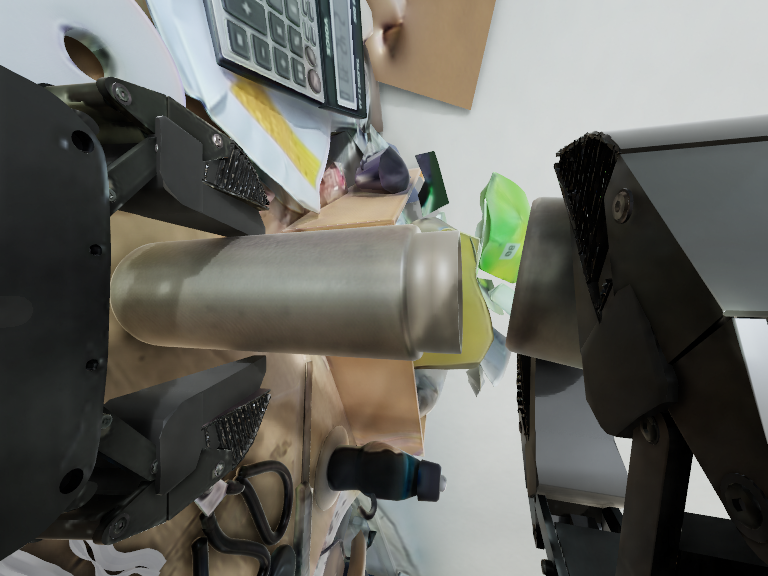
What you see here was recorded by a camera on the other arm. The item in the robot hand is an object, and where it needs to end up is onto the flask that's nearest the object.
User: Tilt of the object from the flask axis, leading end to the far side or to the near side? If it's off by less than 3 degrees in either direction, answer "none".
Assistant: Far side

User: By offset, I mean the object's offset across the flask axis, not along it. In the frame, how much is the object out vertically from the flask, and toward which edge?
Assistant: 7.1 mm, toward the top edge

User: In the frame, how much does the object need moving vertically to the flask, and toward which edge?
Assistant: 7.1 mm, toward the bottom edge
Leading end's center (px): (518, 275)
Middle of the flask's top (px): (460, 293)
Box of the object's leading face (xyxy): [504, 197, 533, 348]
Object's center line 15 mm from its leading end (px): (560, 281)
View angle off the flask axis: 88 degrees
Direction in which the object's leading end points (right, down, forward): [-0.90, -0.17, 0.41]
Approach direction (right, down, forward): [-0.96, 0.02, 0.29]
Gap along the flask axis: 2.33 cm
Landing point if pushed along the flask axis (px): (460, 276)
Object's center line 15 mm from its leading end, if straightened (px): (560, 274)
